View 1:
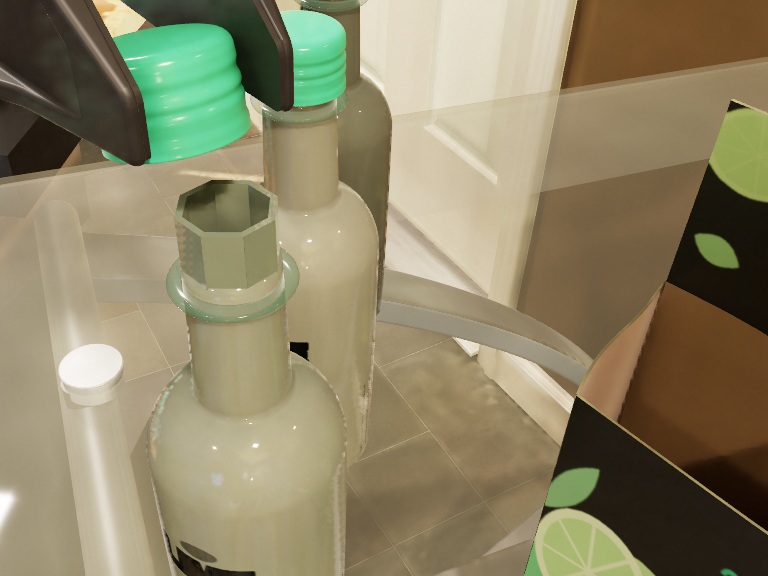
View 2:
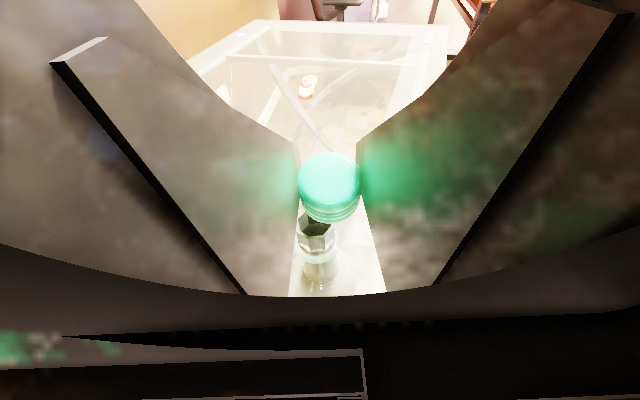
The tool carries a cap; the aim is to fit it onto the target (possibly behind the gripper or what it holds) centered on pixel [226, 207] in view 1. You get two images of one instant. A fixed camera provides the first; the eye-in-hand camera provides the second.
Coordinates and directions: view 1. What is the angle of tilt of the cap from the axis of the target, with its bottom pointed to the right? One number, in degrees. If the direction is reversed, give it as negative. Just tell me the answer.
7
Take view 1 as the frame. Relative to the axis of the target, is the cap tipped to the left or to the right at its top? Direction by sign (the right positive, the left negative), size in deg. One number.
-7
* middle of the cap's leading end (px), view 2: [330, 196]
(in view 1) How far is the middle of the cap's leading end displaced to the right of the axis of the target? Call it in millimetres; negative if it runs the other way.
-7.2
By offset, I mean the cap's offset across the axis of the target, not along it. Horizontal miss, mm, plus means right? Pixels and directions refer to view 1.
-7.2 mm
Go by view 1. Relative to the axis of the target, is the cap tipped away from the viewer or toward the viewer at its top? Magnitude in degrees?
away, 13°
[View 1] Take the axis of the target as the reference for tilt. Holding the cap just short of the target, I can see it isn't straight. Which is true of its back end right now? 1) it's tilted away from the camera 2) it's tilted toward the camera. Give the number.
1
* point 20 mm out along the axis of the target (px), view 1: [218, 113]
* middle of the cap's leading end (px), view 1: [178, 137]
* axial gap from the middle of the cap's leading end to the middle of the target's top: 18.4 mm
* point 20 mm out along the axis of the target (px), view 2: [310, 195]
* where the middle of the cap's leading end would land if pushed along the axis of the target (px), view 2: [331, 220]
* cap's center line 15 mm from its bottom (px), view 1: [155, 49]
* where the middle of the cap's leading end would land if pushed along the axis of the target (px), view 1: [189, 224]
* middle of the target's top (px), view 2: [314, 222]
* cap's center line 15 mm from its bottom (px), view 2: [329, 178]
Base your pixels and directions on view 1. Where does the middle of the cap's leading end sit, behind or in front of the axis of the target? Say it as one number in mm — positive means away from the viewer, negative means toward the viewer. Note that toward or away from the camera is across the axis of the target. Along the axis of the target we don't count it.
-4.4
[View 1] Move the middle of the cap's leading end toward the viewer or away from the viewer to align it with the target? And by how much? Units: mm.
away, 4.4 mm
